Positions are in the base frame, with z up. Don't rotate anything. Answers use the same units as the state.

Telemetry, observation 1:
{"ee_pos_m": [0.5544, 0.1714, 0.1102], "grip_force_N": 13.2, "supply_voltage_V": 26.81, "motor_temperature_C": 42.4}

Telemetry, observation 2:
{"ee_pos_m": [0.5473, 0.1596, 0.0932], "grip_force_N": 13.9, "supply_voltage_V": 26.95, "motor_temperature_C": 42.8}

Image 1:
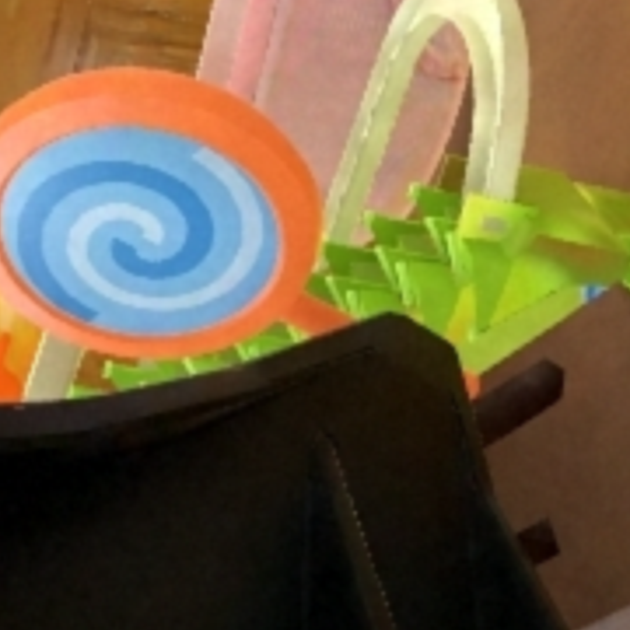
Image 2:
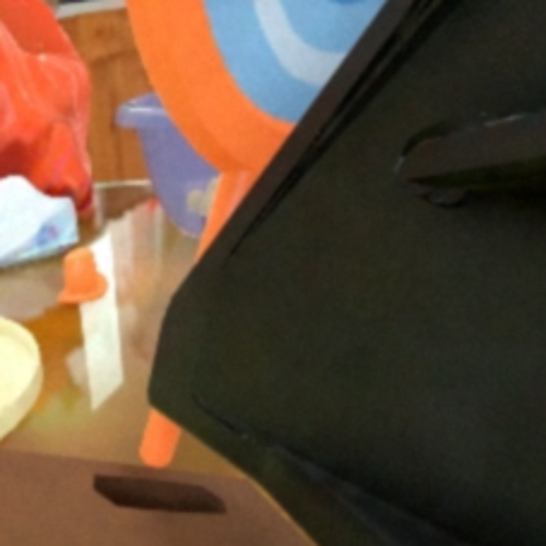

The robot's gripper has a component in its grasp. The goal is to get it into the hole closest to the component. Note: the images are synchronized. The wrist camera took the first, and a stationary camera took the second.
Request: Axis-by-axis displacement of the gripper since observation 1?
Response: [-0.0071, -0.0118, -0.0170]
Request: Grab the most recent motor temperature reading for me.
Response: 42.8 C
